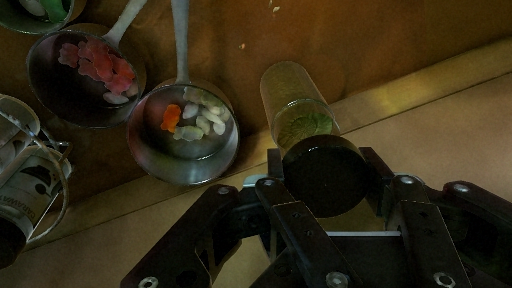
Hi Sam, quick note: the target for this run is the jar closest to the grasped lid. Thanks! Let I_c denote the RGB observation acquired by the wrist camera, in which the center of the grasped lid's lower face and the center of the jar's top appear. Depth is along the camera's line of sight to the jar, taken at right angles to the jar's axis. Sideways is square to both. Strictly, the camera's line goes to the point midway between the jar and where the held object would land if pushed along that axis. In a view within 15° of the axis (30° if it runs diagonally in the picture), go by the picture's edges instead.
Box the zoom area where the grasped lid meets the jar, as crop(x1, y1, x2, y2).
crop(260, 90, 400, 230)
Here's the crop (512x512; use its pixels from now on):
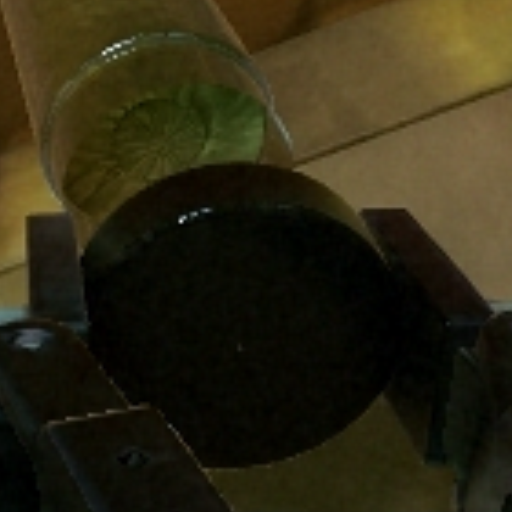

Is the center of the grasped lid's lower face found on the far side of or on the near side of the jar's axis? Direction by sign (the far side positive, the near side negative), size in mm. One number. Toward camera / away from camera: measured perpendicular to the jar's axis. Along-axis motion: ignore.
0

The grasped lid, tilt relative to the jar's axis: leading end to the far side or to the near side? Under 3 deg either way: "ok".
far side

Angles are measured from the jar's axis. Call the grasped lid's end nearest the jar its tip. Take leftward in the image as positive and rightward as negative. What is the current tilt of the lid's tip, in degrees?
-3.2°

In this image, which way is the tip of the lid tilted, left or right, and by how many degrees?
Right, 3.2 degrees

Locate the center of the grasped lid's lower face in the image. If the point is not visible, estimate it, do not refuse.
(223, 298)

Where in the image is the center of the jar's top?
(160, 147)

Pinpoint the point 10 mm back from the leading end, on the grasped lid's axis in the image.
(236, 337)

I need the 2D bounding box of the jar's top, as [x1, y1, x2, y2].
[58, 54, 263, 230]

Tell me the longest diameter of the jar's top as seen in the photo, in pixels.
210

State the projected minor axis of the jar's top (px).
170

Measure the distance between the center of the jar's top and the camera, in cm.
19.6 cm

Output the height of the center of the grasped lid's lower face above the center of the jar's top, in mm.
43

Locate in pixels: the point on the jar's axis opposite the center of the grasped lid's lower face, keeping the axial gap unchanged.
(225, 298)

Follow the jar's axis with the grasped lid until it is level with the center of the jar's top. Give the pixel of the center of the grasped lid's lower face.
(159, 146)
